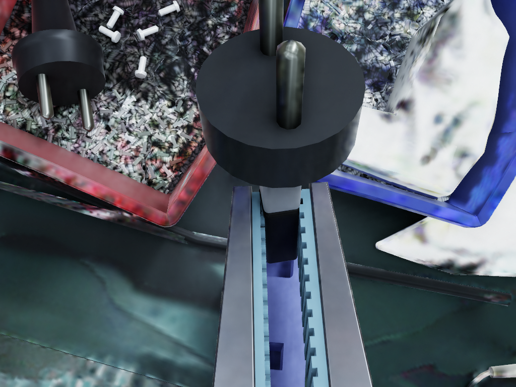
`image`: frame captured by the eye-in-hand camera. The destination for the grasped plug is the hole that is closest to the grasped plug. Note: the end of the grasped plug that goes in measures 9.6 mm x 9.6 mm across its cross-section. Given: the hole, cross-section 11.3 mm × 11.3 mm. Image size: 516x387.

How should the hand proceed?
Tilt the grasped plug's tail end 5° to the right and 4° nearer to the camera, pivoting on its leading end. Roll it 13° clockwise, as seen from its tail end. Shift the grasped plug 3.0 mm further from the camera. Then push it straight in.
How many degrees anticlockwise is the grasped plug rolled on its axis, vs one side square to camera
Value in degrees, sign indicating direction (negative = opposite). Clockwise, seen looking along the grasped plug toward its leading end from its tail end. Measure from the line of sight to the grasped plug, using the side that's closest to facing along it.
10
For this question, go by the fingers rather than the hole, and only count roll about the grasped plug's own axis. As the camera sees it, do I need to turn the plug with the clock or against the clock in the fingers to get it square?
with
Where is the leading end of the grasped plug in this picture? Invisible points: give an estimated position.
(279, 248)
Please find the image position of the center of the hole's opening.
(276, 260)
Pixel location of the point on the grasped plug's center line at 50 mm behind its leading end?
(279, 142)
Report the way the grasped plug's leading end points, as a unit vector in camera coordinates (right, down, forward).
[0.03, 0.55, 0.83]
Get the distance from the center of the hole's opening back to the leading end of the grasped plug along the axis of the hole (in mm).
17.4 mm
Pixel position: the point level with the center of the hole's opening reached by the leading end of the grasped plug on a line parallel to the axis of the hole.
(275, 269)
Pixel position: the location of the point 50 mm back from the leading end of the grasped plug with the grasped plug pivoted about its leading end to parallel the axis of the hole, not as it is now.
(296, 159)
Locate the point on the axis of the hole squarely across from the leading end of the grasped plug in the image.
(280, 239)
